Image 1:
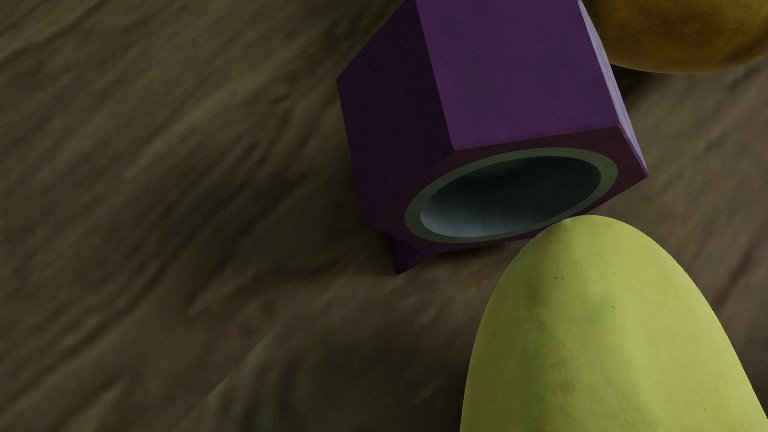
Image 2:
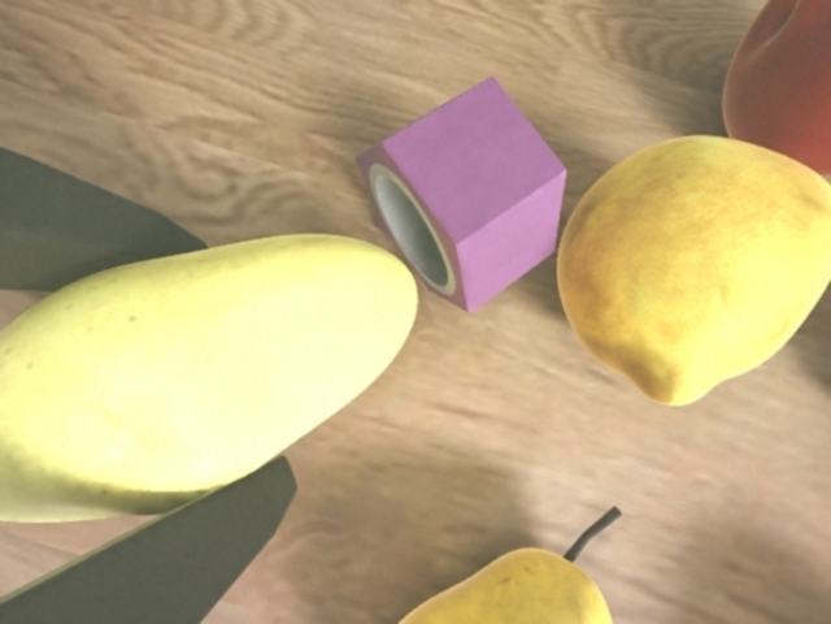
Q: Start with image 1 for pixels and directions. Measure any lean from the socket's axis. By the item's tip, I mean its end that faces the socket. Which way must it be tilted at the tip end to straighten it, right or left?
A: left

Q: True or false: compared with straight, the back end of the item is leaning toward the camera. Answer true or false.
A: true

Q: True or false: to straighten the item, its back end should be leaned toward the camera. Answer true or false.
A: false

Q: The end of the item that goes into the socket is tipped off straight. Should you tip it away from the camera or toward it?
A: toward

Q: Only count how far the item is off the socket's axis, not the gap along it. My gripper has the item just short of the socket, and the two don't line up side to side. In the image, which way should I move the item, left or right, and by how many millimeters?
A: Left, 12.7 mm

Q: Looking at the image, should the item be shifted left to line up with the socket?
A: Yes
